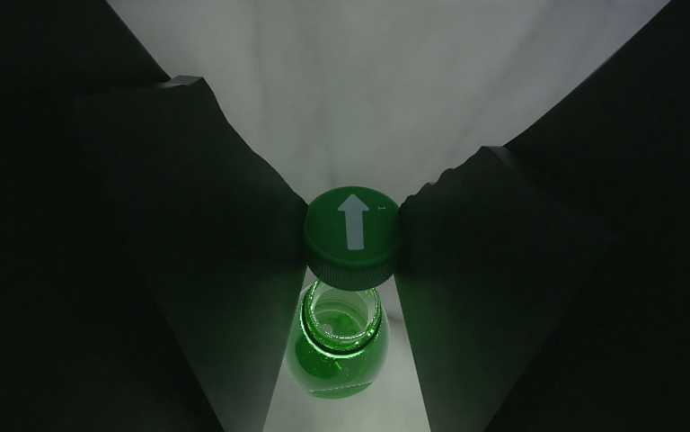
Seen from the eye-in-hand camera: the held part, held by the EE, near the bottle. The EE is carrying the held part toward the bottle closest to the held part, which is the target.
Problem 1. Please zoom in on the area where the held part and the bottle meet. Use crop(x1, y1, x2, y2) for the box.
crop(260, 160, 500, 400)
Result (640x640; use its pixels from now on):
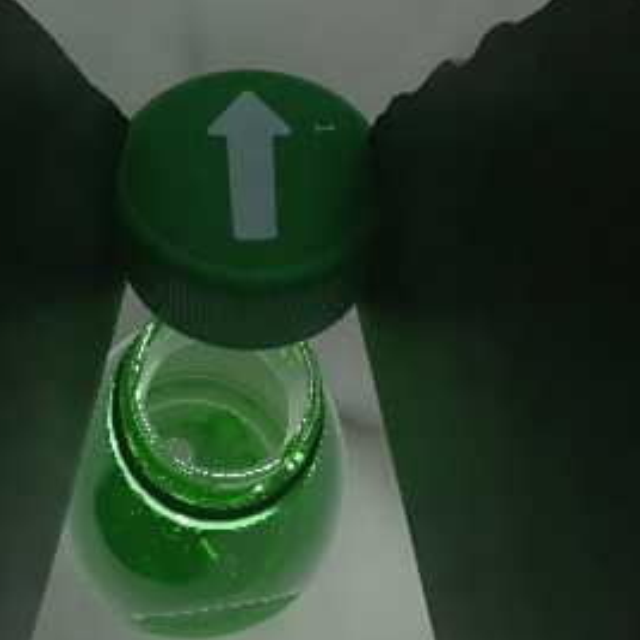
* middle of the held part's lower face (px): (247, 231)
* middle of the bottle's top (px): (225, 379)
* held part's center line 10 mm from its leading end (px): (250, 176)
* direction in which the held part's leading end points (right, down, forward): [-0.01, 0.66, 0.75]
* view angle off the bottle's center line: 15°
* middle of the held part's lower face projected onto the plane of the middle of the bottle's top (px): (233, 291)
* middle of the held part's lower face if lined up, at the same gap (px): (239, 332)
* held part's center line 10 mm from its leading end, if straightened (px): (257, 189)

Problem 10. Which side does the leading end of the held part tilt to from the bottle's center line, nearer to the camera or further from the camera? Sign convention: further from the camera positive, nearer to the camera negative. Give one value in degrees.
-8

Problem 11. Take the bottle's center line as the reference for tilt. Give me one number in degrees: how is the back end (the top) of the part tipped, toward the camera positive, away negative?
-8°

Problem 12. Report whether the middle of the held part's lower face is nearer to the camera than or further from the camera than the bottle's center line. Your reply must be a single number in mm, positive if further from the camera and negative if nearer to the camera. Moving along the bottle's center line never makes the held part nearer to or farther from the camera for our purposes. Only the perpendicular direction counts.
11.8

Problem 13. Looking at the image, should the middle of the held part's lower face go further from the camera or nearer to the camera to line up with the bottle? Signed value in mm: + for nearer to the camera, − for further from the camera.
11.8
